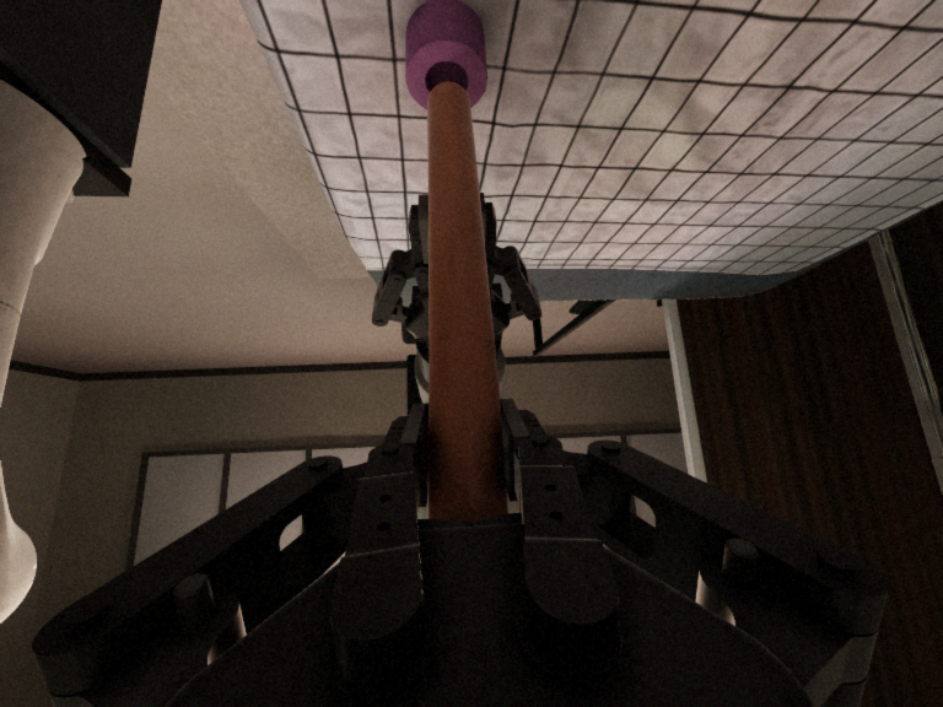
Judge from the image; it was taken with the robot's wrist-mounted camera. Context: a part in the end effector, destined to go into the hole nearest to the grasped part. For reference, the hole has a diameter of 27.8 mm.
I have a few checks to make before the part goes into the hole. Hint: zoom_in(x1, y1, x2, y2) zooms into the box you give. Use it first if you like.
zoom_in(220, 0, 550, 330)
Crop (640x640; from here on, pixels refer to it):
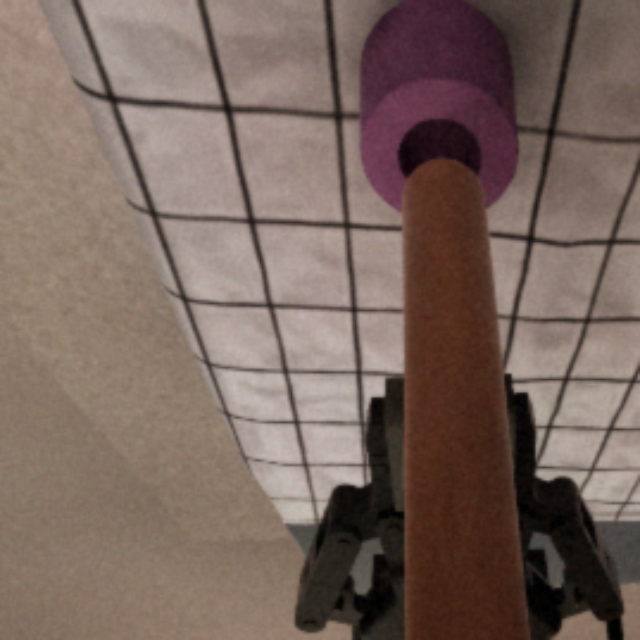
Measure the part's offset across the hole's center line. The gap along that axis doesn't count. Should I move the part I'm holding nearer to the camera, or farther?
I should move it farther.
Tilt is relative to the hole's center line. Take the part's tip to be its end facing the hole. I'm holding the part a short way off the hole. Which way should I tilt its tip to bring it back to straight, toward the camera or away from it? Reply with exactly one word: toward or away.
toward
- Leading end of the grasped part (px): (443, 200)
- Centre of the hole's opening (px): (440, 158)
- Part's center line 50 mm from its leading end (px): (448, 302)
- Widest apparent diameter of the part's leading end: 86 px
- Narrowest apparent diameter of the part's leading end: 81 px
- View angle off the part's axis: 28.7°
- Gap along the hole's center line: 25.9 mm
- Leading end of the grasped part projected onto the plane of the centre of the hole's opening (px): (441, 134)
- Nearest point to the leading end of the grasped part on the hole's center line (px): (442, 223)
